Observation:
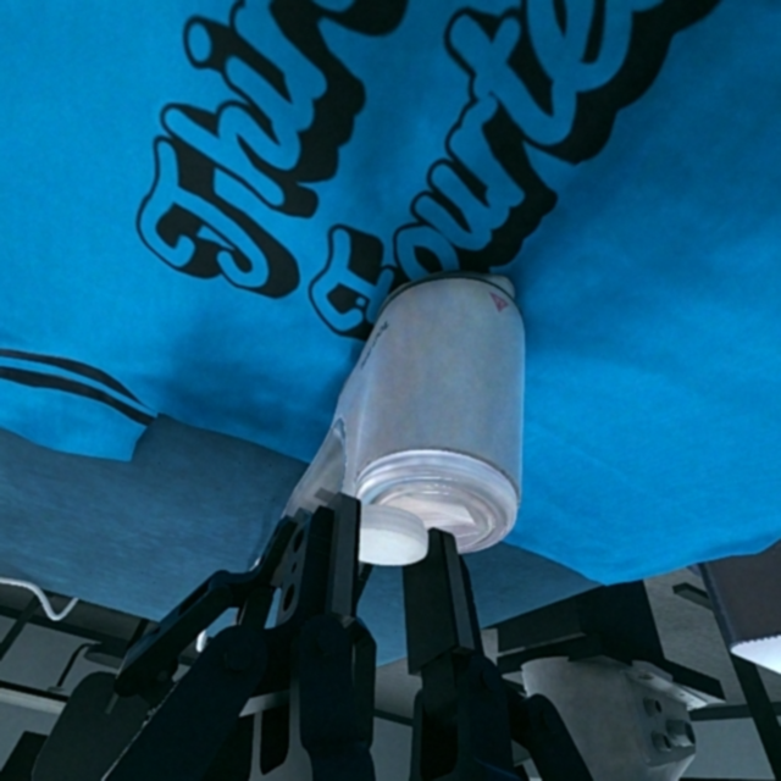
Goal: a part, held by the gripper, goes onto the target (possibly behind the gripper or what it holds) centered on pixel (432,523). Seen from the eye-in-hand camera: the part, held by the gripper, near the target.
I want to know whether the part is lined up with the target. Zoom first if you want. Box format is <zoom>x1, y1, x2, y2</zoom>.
<zoom>230, 350, 640, 760</zoom>
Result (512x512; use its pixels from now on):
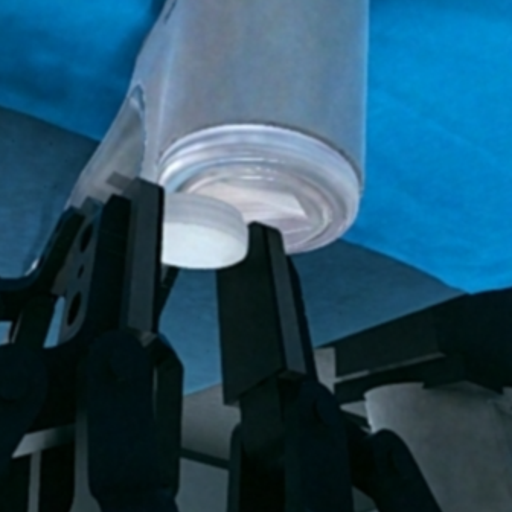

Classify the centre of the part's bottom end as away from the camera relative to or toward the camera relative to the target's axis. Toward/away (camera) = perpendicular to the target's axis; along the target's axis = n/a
toward

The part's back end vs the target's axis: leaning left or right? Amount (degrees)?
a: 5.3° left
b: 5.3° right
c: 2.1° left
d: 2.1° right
d

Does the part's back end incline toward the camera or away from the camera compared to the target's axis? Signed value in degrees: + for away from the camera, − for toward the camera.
4.3
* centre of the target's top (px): [253, 216]
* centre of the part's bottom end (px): [192, 216]
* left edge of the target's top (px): [180, 206]
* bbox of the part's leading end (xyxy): [141, 192, 243, 237]
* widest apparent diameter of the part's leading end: 103 px
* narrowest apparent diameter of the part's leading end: 43 px
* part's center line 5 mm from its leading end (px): [190, 234]
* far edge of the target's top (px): [246, 249]
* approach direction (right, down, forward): [0.14, -0.69, 0.71]
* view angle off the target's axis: 61.5°
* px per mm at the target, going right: 3.7
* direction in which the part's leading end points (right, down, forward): [0.10, -0.75, 0.65]
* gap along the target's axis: 3.7 mm
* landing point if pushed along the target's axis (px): [194, 203]
